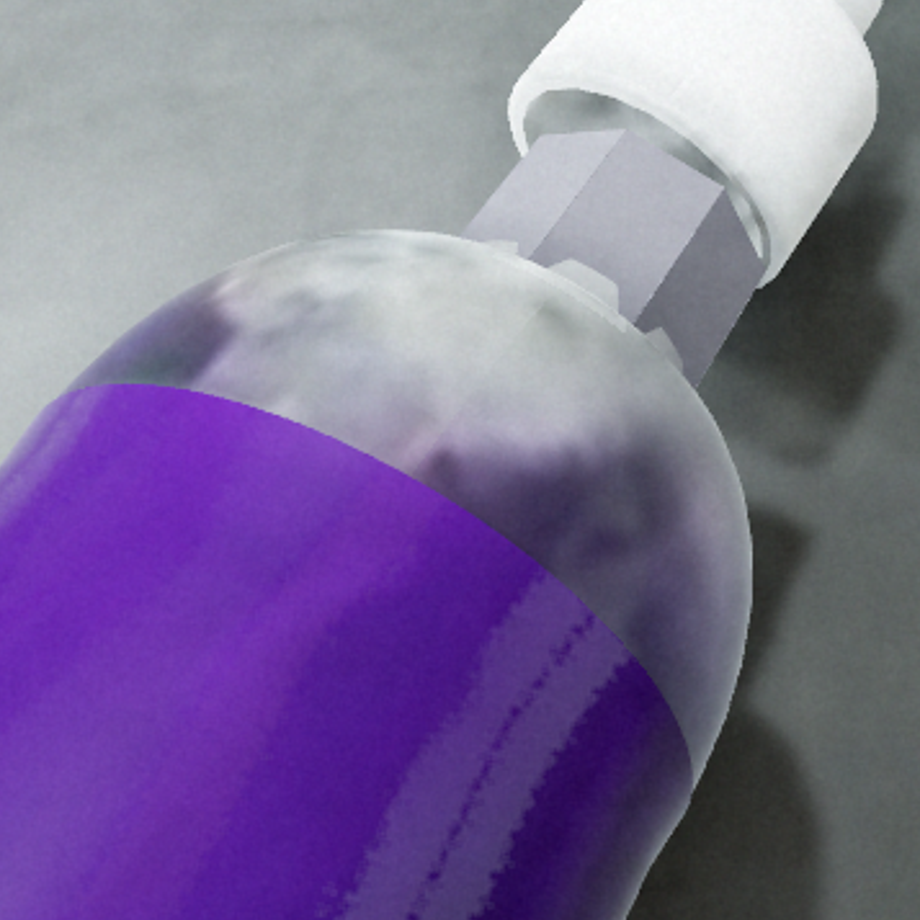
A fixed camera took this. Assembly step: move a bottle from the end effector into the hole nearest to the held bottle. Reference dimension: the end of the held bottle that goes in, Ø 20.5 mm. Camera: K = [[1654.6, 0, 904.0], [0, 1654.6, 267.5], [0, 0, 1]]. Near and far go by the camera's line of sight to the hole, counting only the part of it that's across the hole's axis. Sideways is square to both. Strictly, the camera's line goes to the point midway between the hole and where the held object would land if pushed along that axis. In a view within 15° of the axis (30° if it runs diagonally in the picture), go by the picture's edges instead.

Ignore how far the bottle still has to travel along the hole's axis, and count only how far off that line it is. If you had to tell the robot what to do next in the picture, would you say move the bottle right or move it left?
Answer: I'd say move it left.
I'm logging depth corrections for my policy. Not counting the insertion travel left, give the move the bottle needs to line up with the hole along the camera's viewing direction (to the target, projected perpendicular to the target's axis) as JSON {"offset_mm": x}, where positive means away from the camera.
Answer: {"offset_mm": 5}
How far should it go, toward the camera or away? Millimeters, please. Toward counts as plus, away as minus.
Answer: -5 mm
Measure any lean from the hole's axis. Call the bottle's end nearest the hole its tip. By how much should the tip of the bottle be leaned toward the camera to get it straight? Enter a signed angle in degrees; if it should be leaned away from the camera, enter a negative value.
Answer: 11°
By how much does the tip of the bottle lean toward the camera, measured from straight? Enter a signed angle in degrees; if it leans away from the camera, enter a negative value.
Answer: -11°
